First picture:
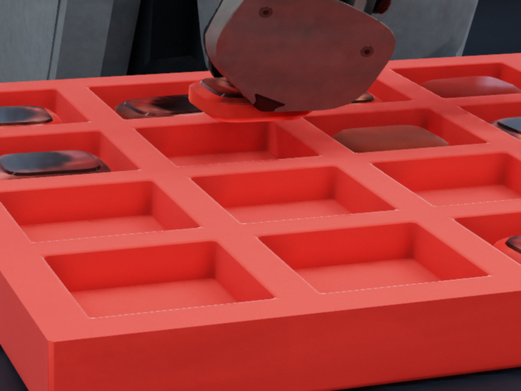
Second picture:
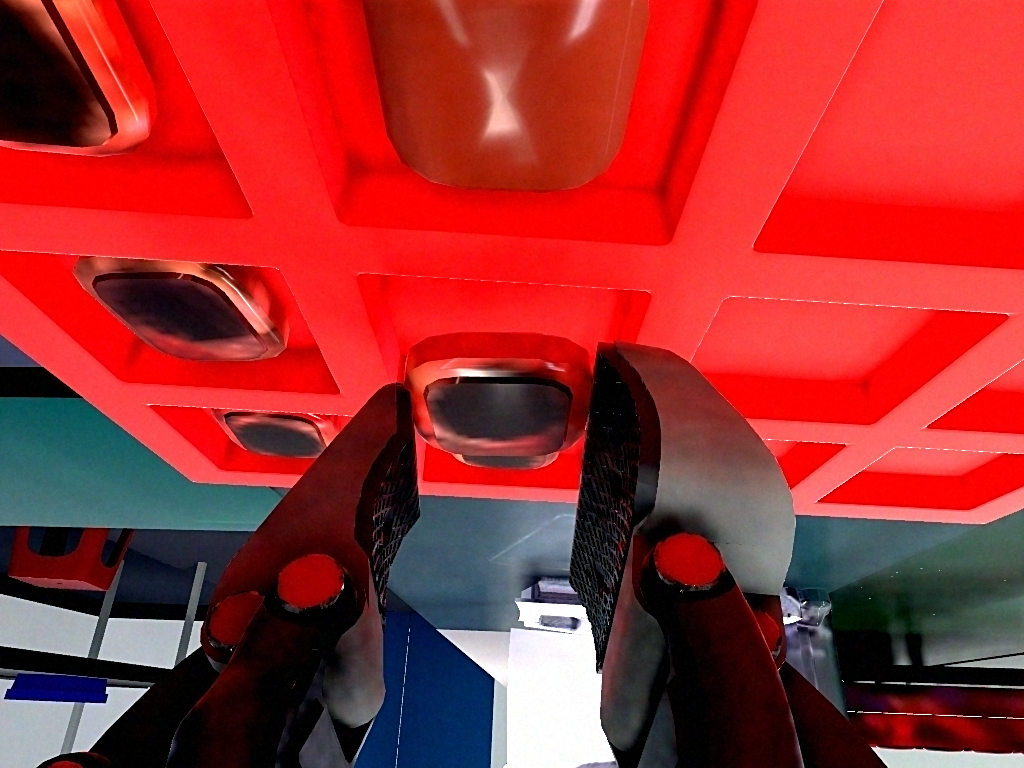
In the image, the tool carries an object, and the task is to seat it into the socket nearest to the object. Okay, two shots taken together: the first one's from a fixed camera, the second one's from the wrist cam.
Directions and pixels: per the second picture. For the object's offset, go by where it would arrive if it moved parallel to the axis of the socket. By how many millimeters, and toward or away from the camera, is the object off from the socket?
8.9 mm toward the camera.
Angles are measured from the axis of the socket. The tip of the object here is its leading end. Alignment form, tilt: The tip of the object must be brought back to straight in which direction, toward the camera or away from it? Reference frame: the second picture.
The tip must be brought back 2° toward the camera.
